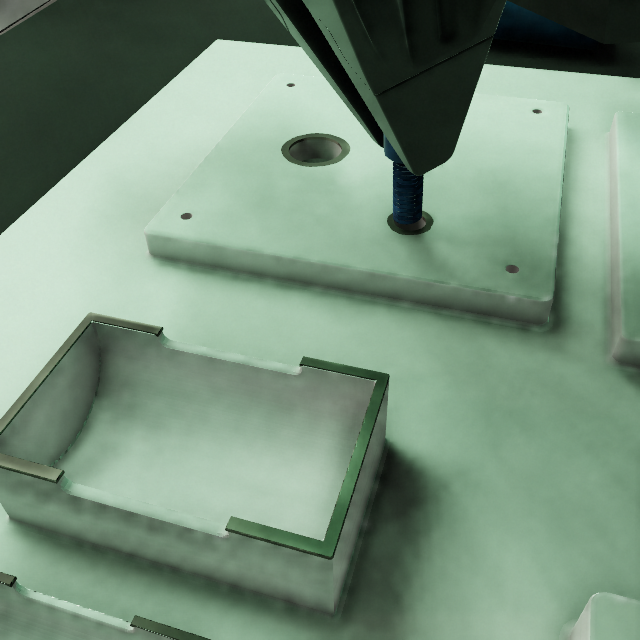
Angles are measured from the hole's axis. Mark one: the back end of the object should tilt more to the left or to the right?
right
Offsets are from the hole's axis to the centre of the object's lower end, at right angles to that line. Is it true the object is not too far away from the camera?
Yes
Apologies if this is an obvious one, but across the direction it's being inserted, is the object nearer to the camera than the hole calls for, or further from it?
nearer
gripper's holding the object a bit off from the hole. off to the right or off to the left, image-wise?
to the left
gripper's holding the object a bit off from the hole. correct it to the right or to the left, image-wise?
to the right
